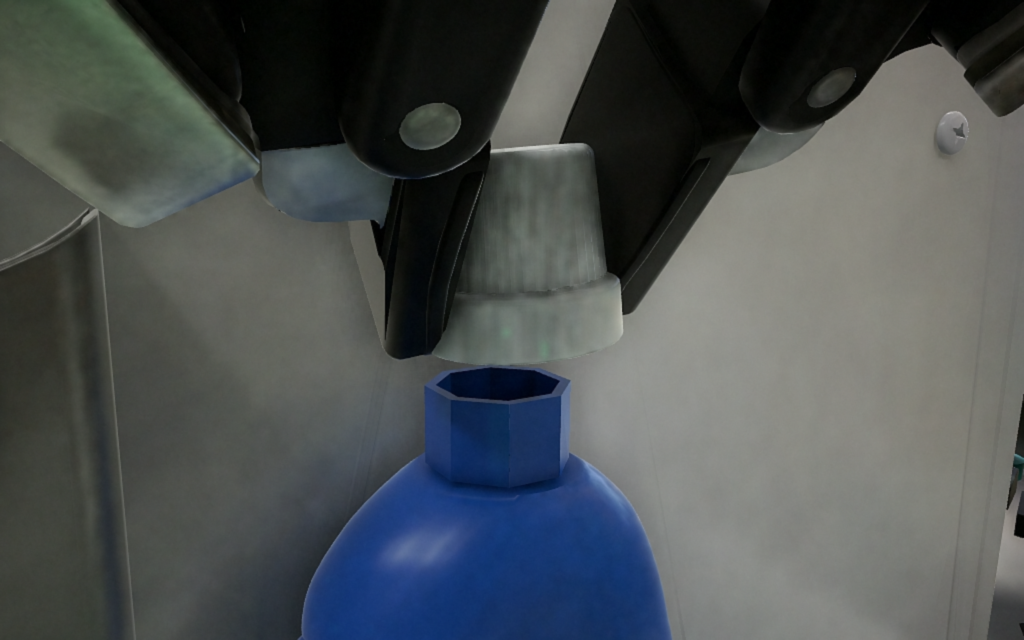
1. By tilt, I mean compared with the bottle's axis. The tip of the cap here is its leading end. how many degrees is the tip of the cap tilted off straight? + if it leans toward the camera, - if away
-3°
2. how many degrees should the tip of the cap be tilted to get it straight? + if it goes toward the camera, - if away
+3°
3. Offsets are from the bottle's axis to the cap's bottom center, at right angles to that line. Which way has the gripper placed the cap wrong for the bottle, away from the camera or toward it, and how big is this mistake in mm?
Toward the camera, 5.7 mm.
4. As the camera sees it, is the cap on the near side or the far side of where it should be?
the near side
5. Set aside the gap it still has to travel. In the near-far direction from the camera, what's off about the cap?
It's too near the camera.
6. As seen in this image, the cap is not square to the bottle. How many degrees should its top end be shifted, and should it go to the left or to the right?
5 degrees, to the right
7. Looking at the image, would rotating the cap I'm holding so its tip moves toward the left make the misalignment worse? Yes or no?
No
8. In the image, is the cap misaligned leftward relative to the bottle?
No
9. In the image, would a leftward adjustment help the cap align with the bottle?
Yes
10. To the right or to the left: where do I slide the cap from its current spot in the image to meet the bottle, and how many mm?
To the left, 3.1 mm
